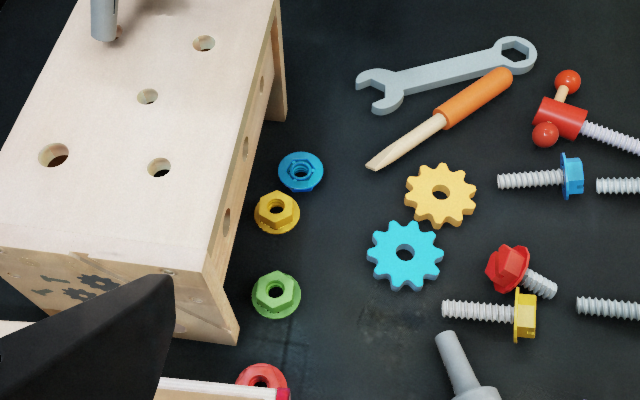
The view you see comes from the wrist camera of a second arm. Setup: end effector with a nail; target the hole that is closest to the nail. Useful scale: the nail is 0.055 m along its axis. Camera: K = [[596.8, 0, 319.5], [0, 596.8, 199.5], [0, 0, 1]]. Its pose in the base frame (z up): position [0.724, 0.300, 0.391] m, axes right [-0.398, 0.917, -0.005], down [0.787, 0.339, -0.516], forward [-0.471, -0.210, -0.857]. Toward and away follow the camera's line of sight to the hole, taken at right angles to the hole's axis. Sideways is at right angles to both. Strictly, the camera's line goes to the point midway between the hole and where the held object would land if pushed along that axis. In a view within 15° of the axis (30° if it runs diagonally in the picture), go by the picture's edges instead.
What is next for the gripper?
Tilt the nail's upper end 21° to the left and 9° toward the viewer, pivoting on its lower end. Move the nail 4 mm to the right and 15 mm away from the viewer. Then guide it straight in.

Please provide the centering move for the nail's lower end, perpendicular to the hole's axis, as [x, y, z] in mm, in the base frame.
[-12.7, -8.3, 0.0]

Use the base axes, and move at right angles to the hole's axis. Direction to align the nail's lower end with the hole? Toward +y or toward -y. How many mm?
-y, 8 mm

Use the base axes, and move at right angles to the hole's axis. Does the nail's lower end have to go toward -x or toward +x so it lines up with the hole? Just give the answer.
-x

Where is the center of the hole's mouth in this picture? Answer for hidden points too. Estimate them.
(109, 32)

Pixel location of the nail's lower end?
(103, 36)

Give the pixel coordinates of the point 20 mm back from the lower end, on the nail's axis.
(104, 4)

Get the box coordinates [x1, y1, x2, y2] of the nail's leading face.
[90, 30, 115, 42]

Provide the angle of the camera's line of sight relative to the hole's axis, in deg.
50°

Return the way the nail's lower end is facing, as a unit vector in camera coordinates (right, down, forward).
[-0.26, 0.73, 0.64]

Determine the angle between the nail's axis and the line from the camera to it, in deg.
61°

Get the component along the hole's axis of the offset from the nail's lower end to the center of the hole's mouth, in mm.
11 mm

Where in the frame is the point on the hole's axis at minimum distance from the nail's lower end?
(103, 18)

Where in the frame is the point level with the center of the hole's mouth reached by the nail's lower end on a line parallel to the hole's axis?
(109, 49)
